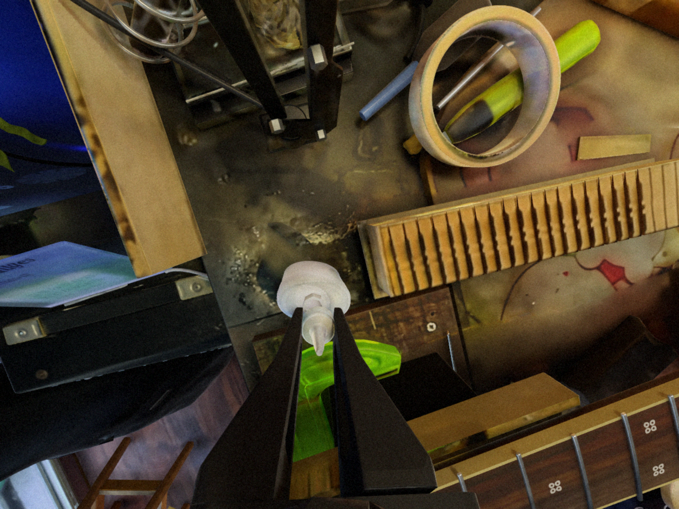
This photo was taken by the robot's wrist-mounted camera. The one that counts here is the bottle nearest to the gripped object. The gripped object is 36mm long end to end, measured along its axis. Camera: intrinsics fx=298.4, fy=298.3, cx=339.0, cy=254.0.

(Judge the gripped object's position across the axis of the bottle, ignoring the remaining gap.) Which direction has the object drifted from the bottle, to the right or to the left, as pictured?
It has drifted to the right.
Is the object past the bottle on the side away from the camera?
Yes
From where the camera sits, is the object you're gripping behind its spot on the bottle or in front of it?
Behind
